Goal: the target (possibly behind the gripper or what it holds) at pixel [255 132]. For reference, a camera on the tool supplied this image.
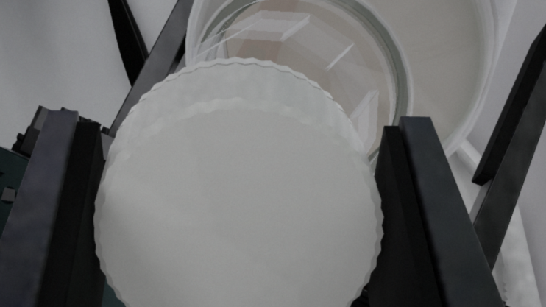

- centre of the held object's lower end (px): [236, 178]
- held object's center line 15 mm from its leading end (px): [237, 226]
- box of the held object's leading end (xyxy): [109, 55, 363, 287]
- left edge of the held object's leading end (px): [109, 179]
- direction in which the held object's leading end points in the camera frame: [0.01, -0.42, 0.91]
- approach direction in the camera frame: [0.37, -0.36, 0.86]
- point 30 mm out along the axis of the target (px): [176, 208]
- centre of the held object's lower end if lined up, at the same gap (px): [238, 149]
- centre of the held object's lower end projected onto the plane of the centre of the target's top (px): [253, 161]
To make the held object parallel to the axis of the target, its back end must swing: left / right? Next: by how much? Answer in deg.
left, 21 deg
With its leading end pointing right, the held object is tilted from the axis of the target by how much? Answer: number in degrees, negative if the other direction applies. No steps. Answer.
-21
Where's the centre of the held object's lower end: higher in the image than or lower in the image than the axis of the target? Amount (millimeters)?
lower, 4.8 mm
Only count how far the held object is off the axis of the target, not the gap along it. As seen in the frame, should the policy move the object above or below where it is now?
Above
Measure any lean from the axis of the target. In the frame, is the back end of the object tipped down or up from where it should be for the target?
down
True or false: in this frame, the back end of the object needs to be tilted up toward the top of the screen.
True
